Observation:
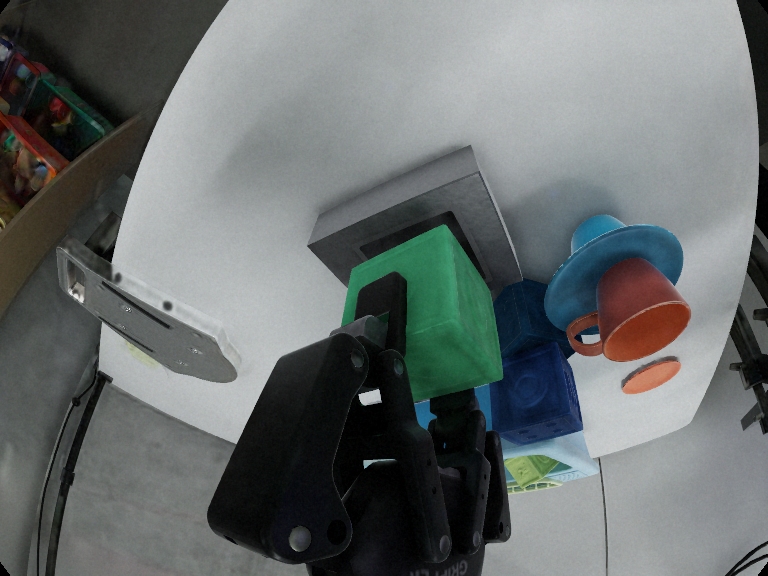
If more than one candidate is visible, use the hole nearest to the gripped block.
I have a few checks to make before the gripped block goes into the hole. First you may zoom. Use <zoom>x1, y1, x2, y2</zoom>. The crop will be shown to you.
<zoom>230, 120, 570, 460</zoom>
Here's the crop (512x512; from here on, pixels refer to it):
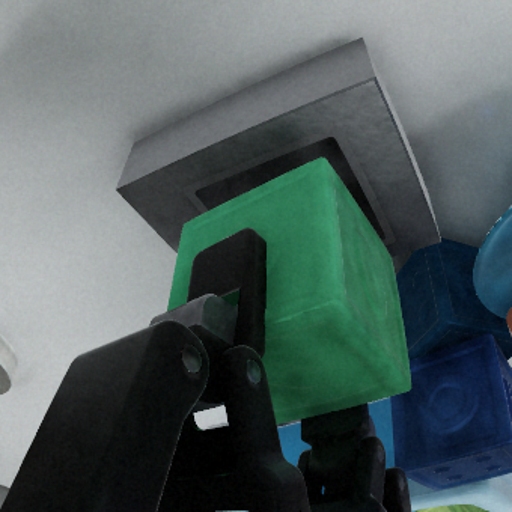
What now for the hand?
Roll the gripped block 4° clockwise, as seen from its back end. Move the gripped block 0.10 cm right and 0.89 cm away from the camera. Then guide it straight in.
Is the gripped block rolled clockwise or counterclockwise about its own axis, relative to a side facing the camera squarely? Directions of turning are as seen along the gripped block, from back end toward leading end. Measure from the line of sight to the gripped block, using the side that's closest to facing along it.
Counterclockwise
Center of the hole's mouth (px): (294, 216)
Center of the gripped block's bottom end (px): (291, 239)
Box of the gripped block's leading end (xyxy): [181, 152, 392, 302]
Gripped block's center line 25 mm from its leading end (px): (293, 298)
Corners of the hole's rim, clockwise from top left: (192, 192), (334, 135), (387, 239), (263, 277)
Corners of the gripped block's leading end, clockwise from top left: (181, 222), (324, 152), (392, 256), (266, 302)
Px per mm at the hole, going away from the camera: 1.9
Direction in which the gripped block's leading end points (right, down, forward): [0.06, -0.74, 0.66]
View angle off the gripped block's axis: 47°
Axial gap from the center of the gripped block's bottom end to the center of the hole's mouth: 2.06 cm
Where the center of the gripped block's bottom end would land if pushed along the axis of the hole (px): (291, 199)
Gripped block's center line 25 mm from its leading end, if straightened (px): (290, 298)
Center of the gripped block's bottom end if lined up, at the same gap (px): (294, 256)
